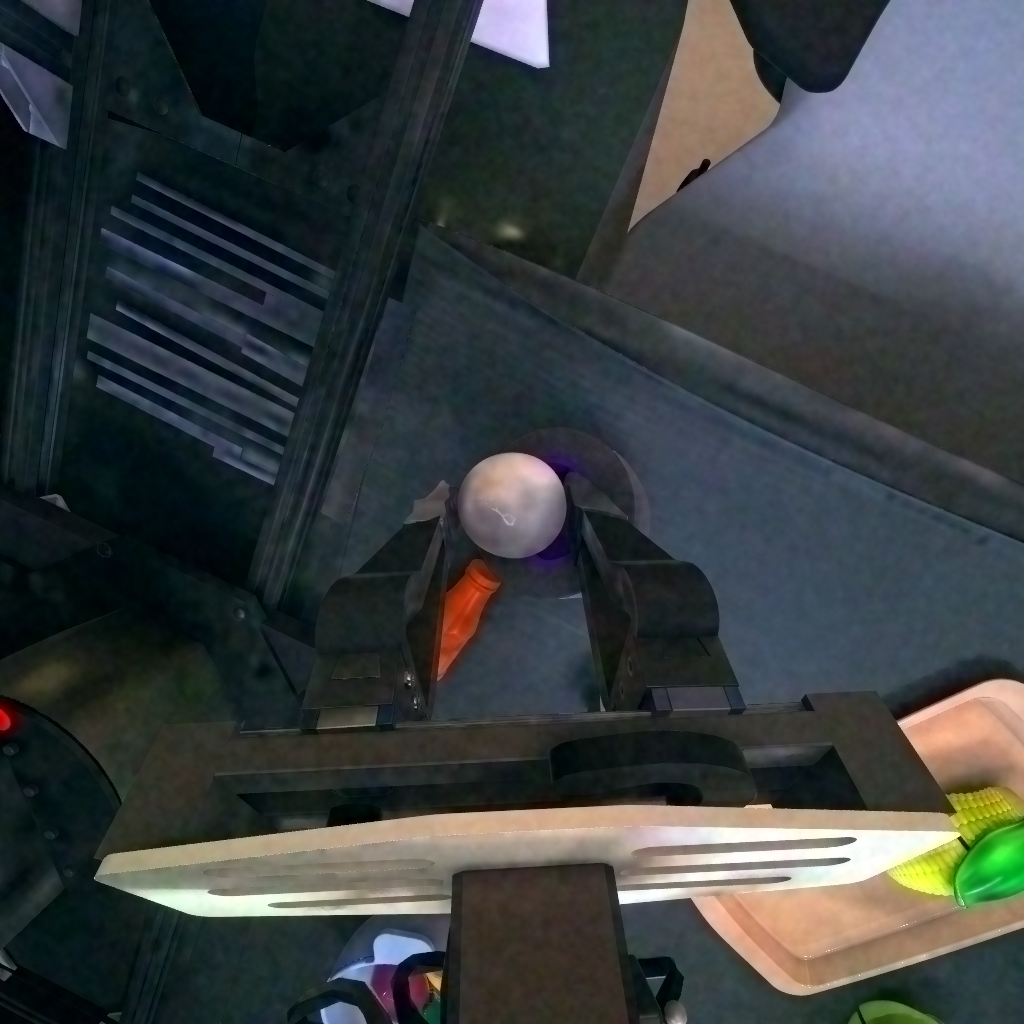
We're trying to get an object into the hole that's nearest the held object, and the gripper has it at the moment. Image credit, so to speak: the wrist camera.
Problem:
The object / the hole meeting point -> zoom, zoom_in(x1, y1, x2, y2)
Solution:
zoom_in(410, 380, 630, 600)
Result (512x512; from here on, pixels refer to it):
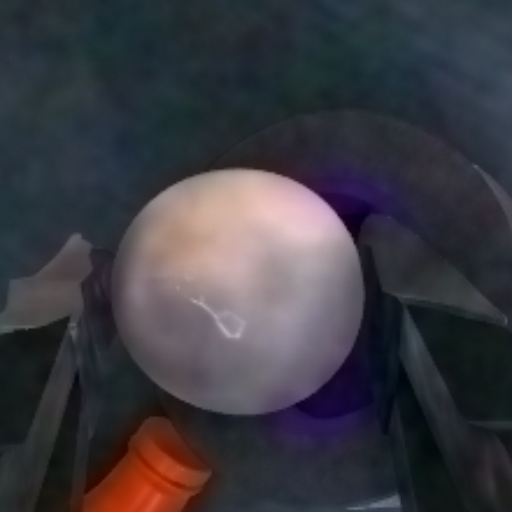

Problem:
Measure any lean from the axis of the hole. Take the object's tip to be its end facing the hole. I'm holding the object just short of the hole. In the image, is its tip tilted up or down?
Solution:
Up

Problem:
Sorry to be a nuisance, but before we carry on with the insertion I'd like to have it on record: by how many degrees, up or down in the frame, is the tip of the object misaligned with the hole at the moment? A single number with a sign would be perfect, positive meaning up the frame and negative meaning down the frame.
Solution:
+2°

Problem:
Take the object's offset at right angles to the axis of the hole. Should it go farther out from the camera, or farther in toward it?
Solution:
Farther in toward the camera, 4.1 mm.

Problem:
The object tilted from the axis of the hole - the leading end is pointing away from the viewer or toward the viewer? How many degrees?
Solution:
9 degrees away

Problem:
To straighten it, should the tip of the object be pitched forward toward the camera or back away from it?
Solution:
The tip should be pitched forward toward the camera.
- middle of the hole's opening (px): (316, 304)
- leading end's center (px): (247, 292)
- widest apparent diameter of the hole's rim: 229 px
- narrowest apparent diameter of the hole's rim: 209 px
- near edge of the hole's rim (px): (421, 342)
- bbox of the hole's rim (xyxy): [215, 192, 427, 419]
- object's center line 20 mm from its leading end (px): (204, 282)
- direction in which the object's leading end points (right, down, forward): [0.31, 0.06, 0.95]
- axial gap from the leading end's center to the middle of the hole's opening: 18.3 mm
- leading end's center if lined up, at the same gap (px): (273, 287)
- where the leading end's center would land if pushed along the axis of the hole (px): (292, 308)
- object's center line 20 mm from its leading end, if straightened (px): (187, 271)
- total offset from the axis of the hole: 4.6 mm
